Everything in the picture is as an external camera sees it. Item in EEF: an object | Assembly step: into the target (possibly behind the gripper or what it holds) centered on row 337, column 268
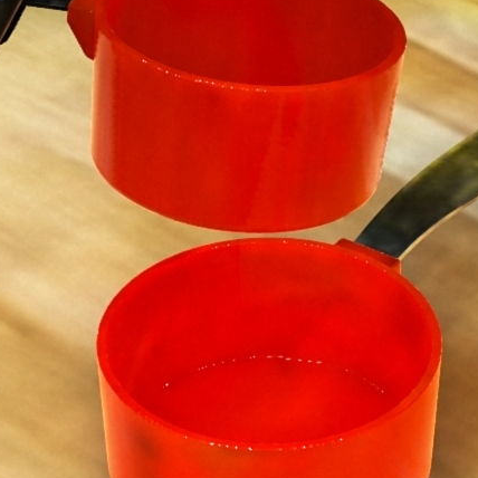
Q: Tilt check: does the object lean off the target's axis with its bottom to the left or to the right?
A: Left
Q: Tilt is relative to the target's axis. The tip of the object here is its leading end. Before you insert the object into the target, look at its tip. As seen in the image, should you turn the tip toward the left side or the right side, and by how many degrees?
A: The right side, 6 degrees
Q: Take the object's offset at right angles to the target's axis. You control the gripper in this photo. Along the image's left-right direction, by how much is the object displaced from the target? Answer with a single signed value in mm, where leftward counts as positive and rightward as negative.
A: +7 mm
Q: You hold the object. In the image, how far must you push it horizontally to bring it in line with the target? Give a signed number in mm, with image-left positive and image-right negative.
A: -7 mm
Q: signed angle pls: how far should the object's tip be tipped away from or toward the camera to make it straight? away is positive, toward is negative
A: +7°
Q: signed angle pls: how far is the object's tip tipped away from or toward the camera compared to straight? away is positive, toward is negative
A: -7°
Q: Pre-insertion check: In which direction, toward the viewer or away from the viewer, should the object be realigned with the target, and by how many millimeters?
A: Toward the viewer, 10 mm
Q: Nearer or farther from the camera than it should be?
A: farther
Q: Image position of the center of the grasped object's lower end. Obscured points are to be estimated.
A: (234, 165)
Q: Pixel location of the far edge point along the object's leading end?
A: (233, 101)
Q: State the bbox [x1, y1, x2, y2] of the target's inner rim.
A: [105, 241, 431, 441]
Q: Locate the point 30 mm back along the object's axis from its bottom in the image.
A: (249, 31)
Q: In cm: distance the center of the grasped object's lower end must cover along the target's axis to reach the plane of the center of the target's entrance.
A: 3.7 cm
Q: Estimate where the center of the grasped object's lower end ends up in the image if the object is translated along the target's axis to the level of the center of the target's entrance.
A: (236, 309)
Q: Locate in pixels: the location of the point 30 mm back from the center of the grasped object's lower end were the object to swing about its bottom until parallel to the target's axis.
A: (232, 38)
